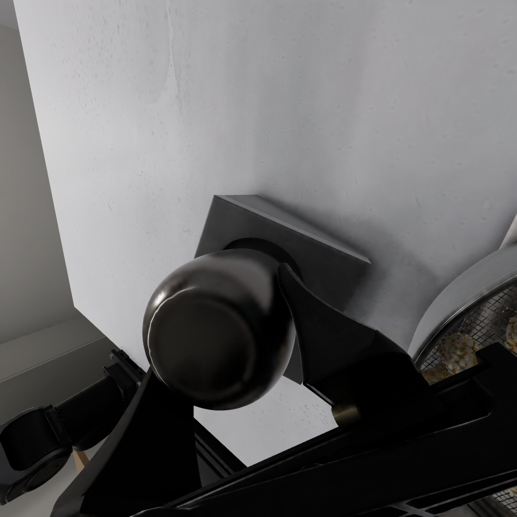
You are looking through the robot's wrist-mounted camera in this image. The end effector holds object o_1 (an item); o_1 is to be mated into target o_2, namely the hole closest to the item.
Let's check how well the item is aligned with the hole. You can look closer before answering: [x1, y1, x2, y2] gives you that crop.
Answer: [120, 190, 370, 440]
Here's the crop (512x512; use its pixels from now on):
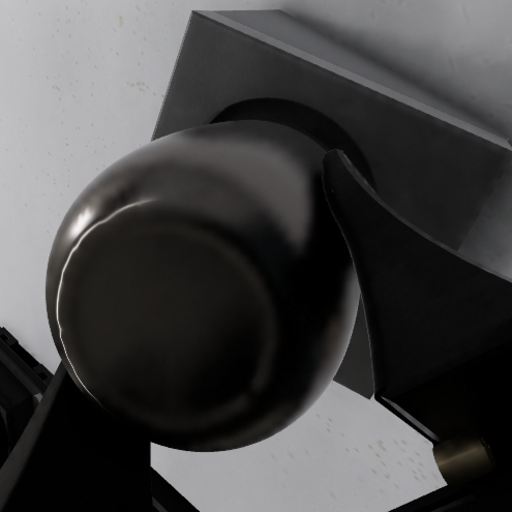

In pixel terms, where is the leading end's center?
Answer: (257, 217)

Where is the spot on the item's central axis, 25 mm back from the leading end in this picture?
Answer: (237, 243)

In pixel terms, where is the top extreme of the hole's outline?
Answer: (271, 97)

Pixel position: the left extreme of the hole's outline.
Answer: (176, 192)

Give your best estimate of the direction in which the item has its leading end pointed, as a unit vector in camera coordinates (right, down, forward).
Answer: [0.19, -0.15, 0.97]

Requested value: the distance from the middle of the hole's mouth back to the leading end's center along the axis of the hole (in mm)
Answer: 6.1 mm

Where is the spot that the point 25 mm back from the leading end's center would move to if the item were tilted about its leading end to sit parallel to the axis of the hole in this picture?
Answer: (232, 249)

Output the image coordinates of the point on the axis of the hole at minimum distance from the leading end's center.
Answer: (266, 207)

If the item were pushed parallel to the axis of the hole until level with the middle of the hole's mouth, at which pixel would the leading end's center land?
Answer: (263, 211)

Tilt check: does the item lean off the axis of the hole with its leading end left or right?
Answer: Left

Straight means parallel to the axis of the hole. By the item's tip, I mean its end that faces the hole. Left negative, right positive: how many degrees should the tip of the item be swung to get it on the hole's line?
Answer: 4°

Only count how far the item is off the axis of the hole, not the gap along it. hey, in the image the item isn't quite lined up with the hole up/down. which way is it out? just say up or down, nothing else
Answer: down

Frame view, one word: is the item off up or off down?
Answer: down

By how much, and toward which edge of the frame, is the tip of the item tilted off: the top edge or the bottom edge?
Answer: 5° toward the bottom edge

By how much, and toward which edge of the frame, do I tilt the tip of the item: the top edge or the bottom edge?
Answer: 5° toward the top edge
